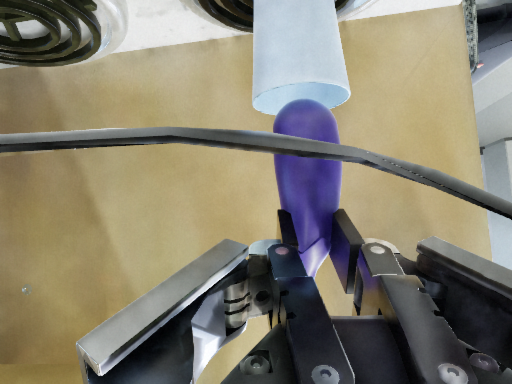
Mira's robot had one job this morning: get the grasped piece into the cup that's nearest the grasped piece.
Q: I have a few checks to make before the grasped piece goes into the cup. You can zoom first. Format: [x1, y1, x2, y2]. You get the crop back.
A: [180, 84, 480, 384]
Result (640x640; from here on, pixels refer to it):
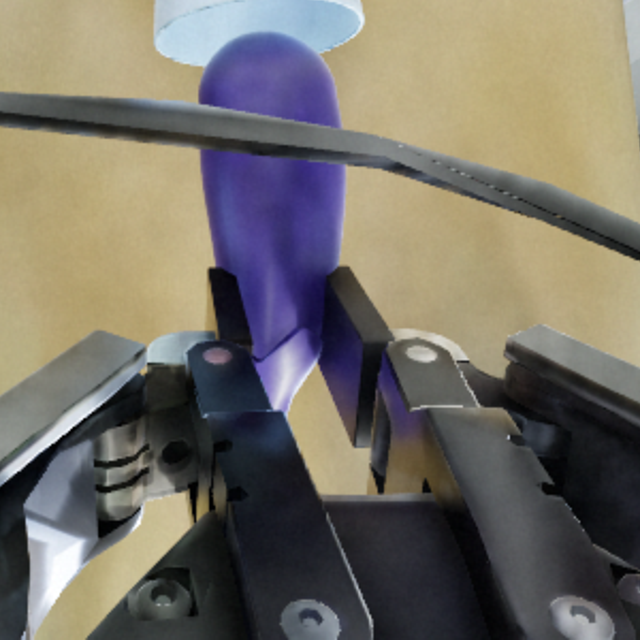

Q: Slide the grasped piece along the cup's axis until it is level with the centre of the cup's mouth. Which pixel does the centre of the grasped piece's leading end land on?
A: (259, 21)

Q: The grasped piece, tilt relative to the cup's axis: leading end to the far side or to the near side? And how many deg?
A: Near side, 3 deg

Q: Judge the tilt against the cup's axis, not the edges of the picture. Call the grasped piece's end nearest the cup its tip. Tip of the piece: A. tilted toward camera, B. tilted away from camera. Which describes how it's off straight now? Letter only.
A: A

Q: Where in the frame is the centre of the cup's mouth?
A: (257, 36)

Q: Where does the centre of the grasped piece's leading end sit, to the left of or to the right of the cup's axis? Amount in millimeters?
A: Right, 0.7 mm

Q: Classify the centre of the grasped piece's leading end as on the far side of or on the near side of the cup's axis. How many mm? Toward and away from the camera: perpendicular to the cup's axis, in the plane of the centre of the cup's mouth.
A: Near side, 10.1 mm

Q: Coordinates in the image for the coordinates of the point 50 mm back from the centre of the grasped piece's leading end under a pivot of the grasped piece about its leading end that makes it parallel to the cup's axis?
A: (277, 258)

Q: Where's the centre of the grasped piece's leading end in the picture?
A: (260, 32)

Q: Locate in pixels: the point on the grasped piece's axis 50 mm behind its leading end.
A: (276, 258)

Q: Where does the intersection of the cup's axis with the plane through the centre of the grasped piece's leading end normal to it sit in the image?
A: (258, 46)

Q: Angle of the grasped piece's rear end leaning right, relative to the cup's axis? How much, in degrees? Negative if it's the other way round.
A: 0
